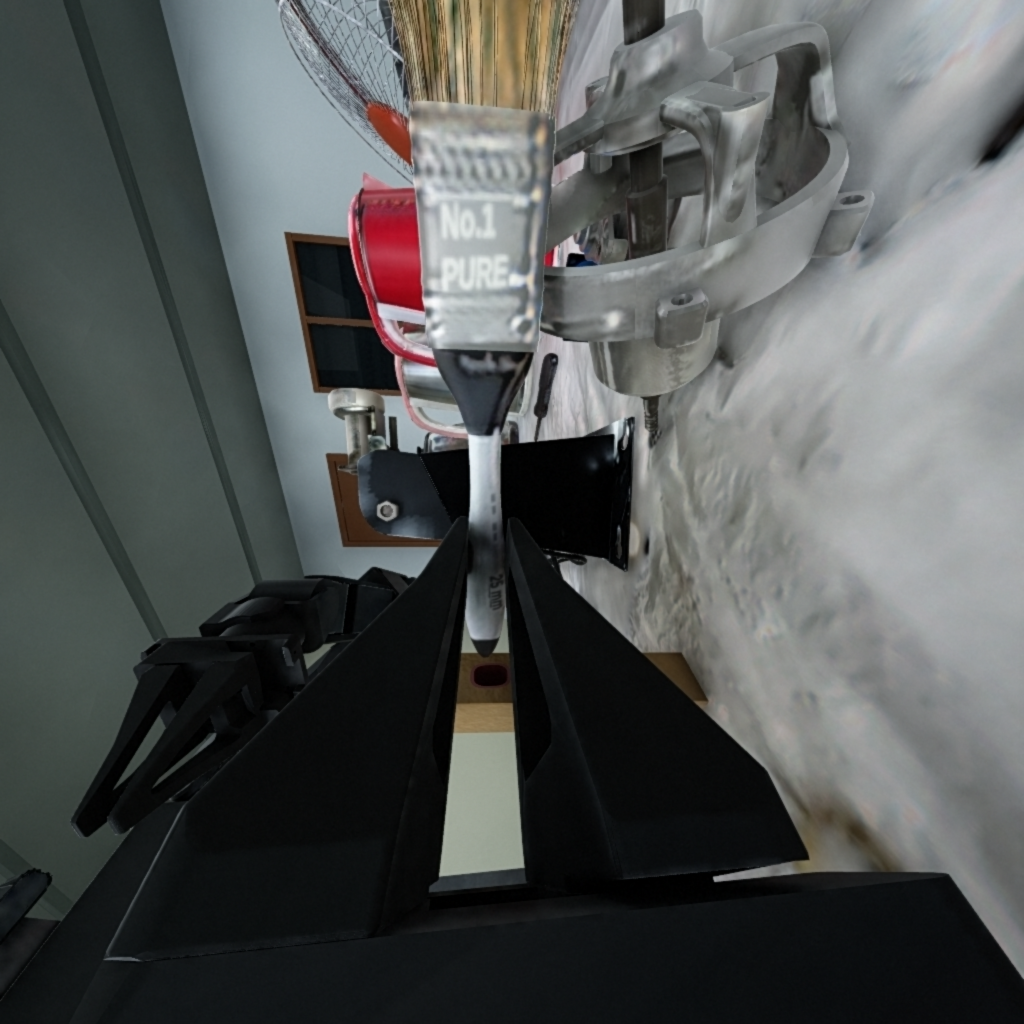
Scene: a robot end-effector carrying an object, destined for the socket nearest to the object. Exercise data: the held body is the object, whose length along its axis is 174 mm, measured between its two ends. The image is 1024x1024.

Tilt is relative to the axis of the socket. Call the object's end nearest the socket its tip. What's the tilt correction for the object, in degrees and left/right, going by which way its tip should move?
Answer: 2° left
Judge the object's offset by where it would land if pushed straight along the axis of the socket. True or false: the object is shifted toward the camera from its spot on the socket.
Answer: False
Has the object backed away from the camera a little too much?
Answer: Yes
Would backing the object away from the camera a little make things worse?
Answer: Yes
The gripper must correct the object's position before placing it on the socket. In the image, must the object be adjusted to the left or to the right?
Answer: To the right
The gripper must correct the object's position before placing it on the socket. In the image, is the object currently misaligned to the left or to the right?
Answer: To the left
